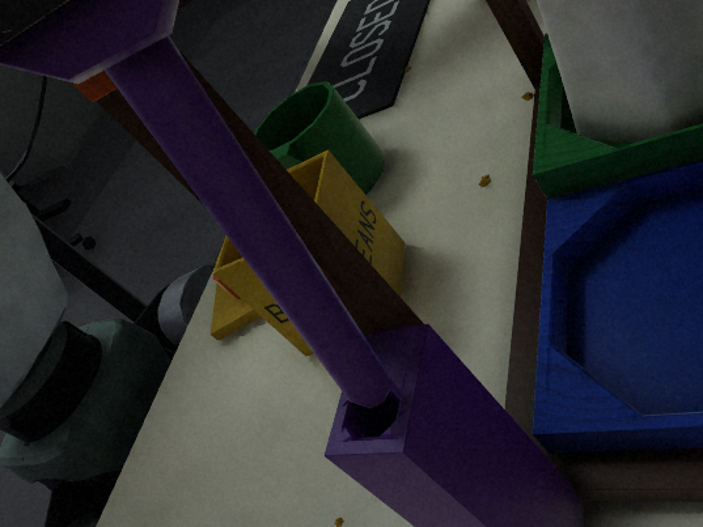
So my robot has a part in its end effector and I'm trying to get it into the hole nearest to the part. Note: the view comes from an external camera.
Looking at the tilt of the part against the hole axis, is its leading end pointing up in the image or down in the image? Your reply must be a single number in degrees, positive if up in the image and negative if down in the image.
-8
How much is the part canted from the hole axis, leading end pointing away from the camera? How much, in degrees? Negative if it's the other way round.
6
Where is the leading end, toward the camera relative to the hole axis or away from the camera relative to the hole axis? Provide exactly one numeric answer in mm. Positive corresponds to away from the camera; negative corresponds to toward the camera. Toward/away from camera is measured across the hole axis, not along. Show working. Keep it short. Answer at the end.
Leading end at (373, 393), hole at (372, 409)
Gap along the axis ≈ 4.8 mm
Pushed straight in, it lands at (386, 404)
Its miss has a component of 7.8 px toward the camera
Scale that way ≈ 3.46 px/mm
Offset = 7.8 / 3.46 = 2.3 mm
So: -2.3
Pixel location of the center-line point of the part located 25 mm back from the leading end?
(320, 316)
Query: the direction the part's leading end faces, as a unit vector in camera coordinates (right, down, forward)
[0.41, 0.71, 0.57]
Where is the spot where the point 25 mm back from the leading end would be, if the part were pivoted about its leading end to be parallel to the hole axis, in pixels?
(300, 324)
